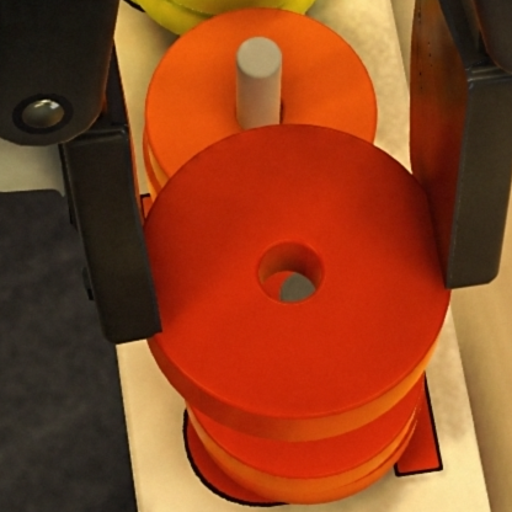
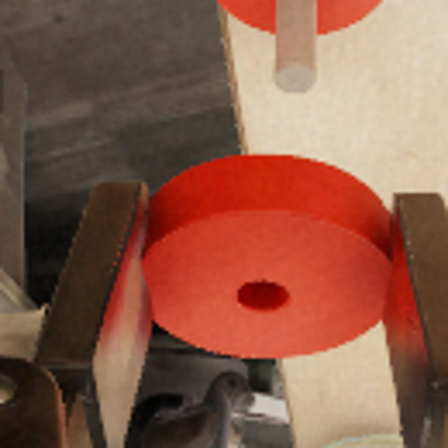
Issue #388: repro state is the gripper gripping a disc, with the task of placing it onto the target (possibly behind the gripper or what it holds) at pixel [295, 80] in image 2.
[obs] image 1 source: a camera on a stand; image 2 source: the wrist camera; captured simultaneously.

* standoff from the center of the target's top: 24.5 mm

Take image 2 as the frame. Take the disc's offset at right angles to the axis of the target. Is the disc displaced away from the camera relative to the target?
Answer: Yes

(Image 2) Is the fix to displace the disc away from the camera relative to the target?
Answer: No
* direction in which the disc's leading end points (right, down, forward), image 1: [0.01, 0.35, 0.94]

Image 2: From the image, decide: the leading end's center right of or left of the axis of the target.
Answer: left

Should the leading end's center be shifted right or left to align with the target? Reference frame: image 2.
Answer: right
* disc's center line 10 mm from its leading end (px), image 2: (266, 293)
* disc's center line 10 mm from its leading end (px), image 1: (294, 266)
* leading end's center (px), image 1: (291, 295)
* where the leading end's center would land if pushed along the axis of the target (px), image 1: (286, 355)
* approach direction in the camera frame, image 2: [-0.01, -0.68, 0.73]
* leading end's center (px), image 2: (267, 236)
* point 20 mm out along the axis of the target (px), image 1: (309, 241)
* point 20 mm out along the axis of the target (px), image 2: (294, 177)
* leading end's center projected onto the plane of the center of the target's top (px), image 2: (270, 116)
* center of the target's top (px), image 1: (304, 293)
